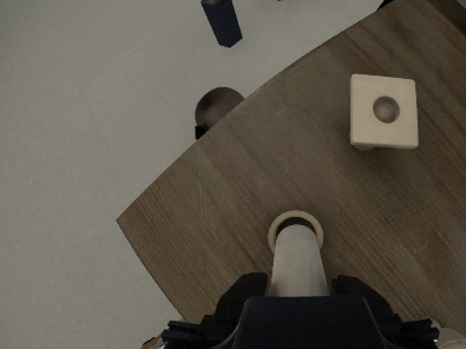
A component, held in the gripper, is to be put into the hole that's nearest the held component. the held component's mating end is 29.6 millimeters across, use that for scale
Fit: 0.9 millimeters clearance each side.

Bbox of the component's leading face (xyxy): [276, 224, 317, 261]
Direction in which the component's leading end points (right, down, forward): [-0.05, -0.17, 0.98]
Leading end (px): [296, 243]
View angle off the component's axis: 24.1 deg
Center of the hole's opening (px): [295, 237]
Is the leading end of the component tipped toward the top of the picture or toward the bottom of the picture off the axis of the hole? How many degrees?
Up, 18.1 deg
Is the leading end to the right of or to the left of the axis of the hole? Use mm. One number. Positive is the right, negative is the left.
1
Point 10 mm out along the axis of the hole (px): [295, 239]
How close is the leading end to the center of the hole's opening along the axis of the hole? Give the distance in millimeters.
Unclear from nearly end-on: roughly 0 to 20 mm. A look from the side would settle it.
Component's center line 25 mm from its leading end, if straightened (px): [296, 247]
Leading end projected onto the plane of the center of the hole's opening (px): [296, 242]
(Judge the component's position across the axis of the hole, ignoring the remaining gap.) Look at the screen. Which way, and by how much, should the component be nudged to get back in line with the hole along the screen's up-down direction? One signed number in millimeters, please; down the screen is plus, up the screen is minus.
-3 mm
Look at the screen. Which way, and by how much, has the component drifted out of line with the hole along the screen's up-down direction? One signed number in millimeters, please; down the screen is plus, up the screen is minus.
+3 mm
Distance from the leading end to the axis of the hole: 3 mm
